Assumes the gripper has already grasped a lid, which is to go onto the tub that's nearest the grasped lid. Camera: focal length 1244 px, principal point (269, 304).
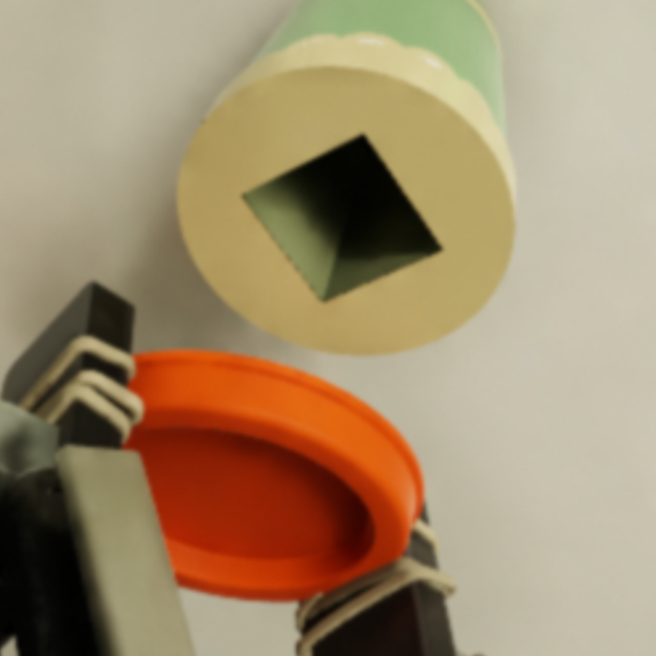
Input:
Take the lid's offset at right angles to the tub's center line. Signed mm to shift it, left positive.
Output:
-4 mm
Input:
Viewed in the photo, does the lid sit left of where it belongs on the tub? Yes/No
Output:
Yes
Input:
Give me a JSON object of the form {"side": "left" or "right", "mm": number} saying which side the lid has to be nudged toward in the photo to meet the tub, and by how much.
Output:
{"side": "right", "mm": 4}
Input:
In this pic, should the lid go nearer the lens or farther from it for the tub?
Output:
Nearer
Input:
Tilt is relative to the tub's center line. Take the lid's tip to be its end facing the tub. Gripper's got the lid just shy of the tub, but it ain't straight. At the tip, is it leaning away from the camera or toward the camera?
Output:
Toward
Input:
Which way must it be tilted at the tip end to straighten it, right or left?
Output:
right
